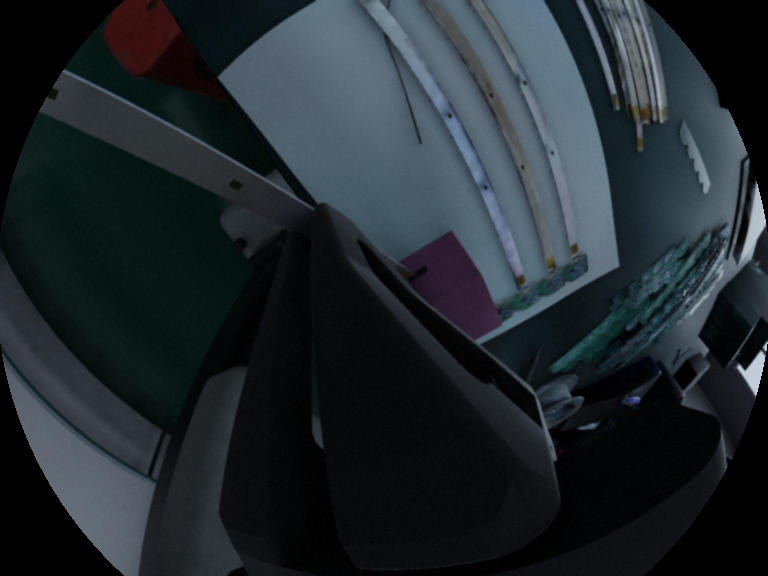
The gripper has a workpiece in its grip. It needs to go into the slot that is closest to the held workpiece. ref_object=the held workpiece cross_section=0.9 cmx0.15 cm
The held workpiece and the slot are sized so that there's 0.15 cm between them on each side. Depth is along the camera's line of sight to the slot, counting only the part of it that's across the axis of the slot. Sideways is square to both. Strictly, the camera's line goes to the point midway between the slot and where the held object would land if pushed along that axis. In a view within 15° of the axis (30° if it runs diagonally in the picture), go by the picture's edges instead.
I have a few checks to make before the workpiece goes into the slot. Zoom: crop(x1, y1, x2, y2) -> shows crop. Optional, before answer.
crop(380, 220, 480, 320)
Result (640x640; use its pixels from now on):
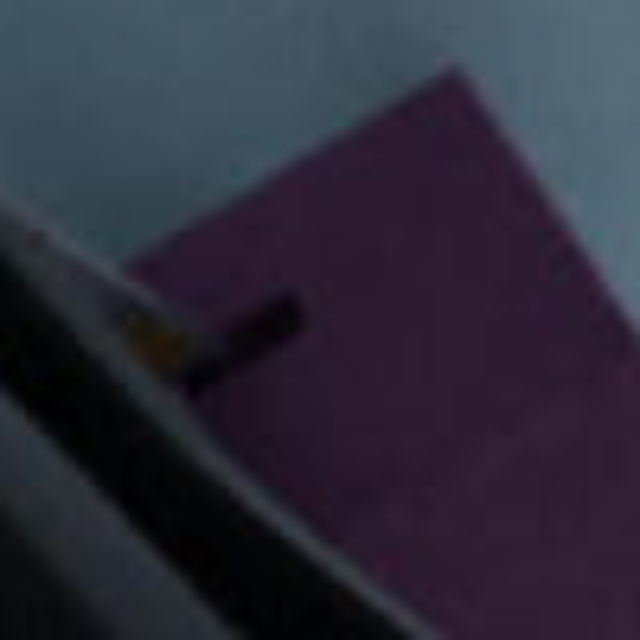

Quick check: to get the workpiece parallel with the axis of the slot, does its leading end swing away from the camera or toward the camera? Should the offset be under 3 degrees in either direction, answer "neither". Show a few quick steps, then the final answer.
Leading end at [176, 380]
10 mm back along its center line: [118, 346]
If it were straight, that would be at [112, 305]
The difference has a component of 29.3 px toward the camera
At about 9.28 px/mm, that's 29.3 / 9.28 = 3.2 mm
Its rear end leans asin(3.2 / 10) = 19° that way, so its leading end points away from the camera
Final answer: toward

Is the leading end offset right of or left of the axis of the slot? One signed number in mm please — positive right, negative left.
-5.1

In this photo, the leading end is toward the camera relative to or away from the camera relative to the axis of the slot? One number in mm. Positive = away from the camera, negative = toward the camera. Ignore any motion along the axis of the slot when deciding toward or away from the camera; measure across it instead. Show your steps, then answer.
Leading end at [176, 380], slot at [234, 348]
Gap along the axis ≈ 3.0 mm
Pushed straight in, it lands at [194, 401]
Its miss has a component of 15.9 px toward the camera
Scale that way ≈ 9.1 px/mm
Offset = 15.9 / 9.1 = 1.7 mm
Final answer: -1.7

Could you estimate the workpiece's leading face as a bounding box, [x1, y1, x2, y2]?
[126, 339, 227, 420]

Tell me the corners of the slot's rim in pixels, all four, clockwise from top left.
[161, 367], [291, 290], [309, 328], [176, 406]

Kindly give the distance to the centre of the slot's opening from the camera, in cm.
13.4 cm

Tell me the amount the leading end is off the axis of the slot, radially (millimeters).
5.4
